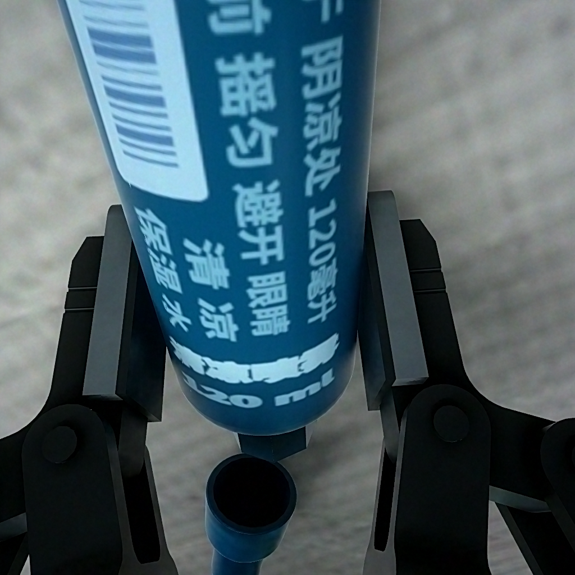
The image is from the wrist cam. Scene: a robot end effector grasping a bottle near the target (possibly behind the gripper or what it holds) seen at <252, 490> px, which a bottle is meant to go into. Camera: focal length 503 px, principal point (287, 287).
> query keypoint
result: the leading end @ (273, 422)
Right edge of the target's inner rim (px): (290, 499)
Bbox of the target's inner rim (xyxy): [213, 457, 290, 526]
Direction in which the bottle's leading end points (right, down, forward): [0.05, 0.73, 0.68]
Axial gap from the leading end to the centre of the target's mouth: 37.5 mm

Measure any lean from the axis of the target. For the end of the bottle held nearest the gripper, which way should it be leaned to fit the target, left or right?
right

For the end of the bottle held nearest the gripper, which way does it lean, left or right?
left

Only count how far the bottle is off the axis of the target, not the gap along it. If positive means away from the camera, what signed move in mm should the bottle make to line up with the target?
+5.3 mm

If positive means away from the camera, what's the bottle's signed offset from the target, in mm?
-5.3 mm

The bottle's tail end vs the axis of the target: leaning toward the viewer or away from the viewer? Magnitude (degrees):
11 degrees toward

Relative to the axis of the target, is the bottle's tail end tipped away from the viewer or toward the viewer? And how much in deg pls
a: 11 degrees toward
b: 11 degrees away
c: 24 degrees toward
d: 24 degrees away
a
